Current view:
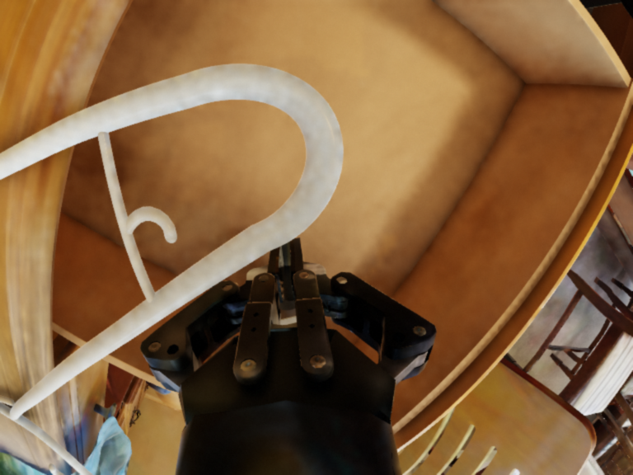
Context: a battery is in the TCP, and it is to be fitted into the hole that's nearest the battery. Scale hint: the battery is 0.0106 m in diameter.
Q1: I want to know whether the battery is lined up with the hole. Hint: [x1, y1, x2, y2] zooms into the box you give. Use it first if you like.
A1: [230, 230, 330, 330]
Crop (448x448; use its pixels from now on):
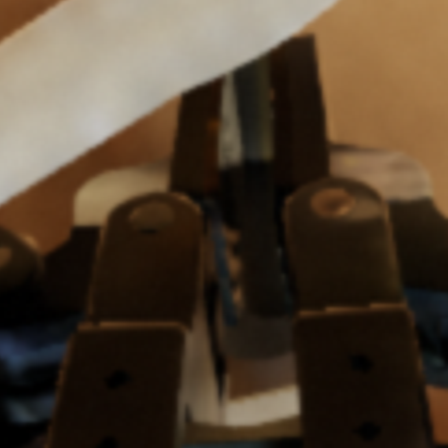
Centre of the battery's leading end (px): [275, 306]
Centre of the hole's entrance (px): [260, 331]
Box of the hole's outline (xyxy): [210, 304, 309, 360]
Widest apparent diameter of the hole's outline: 100 px
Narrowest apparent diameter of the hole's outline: 55 px
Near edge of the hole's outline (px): [262, 360]
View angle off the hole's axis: 56°
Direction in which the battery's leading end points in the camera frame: [0.05, 0.96, 0.29]
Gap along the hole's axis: 3.0 mm
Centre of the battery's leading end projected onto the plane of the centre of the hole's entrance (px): [276, 322]
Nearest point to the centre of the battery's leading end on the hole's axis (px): [258, 315]
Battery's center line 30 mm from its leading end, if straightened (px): [260, 132]
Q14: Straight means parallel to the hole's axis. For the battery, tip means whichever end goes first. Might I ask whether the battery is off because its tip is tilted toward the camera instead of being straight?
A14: Yes
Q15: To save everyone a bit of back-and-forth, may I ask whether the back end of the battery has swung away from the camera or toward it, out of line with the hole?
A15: Away
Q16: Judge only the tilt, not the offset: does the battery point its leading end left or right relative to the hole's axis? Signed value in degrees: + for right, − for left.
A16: 0
